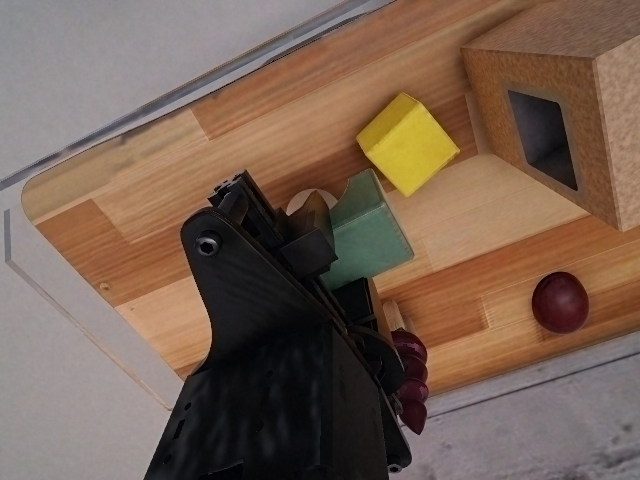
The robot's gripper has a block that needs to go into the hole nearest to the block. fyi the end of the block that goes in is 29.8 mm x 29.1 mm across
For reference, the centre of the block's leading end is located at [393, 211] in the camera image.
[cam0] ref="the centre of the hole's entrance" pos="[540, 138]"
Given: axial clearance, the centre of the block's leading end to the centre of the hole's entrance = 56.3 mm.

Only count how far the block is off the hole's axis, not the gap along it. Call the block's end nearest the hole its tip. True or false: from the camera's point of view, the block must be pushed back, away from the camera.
False

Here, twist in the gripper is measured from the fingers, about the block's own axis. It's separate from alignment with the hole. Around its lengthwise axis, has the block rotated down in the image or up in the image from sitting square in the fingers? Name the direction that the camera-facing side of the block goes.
down

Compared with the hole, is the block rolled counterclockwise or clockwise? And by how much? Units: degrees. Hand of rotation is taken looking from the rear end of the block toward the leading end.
clockwise, 6°

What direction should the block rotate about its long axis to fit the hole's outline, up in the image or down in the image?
up

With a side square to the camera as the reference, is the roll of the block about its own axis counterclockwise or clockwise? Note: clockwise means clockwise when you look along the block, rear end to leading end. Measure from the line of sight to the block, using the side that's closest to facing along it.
clockwise

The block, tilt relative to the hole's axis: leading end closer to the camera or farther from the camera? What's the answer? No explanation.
closer

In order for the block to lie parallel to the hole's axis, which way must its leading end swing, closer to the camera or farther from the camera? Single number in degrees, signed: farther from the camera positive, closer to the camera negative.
3

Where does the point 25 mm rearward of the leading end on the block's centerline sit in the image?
[337, 238]

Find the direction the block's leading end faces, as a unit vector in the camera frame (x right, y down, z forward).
[0.87, -0.43, -0.25]

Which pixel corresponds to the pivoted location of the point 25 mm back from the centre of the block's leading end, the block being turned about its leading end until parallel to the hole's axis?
[337, 239]

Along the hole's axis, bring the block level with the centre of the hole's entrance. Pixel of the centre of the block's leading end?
[535, 139]
